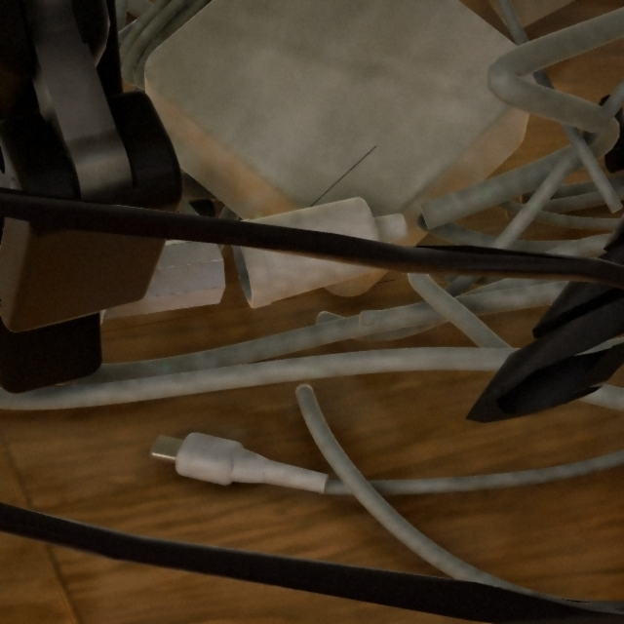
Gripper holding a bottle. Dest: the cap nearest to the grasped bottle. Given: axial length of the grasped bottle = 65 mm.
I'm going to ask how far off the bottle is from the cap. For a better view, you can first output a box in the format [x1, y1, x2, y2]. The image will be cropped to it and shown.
[130, 160, 330, 360]
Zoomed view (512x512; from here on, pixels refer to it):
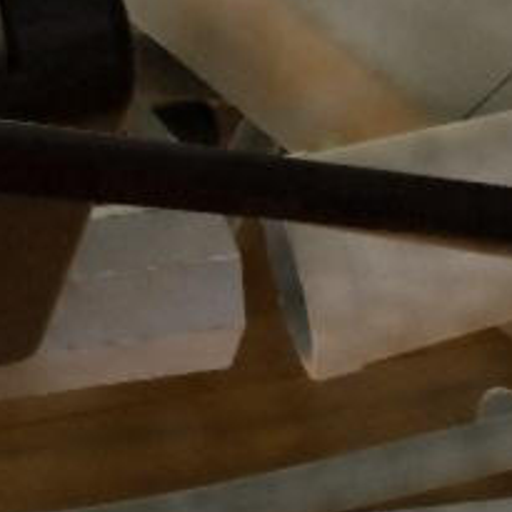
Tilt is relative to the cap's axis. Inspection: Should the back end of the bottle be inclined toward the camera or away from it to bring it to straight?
The back end should be inclined 15° away from the camera.
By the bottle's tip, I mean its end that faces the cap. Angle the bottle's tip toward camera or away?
toward
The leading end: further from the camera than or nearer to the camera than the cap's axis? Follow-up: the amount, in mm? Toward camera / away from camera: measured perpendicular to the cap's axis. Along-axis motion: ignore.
12.4 mm nearer
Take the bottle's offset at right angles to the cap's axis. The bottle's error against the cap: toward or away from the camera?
Toward
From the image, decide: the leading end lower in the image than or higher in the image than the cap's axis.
Higher
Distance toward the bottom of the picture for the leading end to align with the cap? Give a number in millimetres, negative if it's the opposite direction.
0.9
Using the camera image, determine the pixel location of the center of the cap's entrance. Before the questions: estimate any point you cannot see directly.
[286, 272]
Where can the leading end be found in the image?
[210, 280]
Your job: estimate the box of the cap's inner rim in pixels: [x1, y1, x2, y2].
[259, 180, 312, 363]
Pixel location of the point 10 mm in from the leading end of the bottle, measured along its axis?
[99, 295]
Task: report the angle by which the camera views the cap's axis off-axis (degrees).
83
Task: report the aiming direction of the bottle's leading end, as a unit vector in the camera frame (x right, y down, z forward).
[0.91, -0.13, 0.40]
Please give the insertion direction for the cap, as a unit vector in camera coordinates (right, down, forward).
[0.96, -0.25, 0.15]
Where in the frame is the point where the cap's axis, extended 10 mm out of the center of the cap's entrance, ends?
[173, 300]
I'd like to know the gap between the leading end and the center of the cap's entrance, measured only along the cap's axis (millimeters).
7.9
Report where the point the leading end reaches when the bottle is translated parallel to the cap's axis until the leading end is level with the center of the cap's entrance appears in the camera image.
[301, 257]
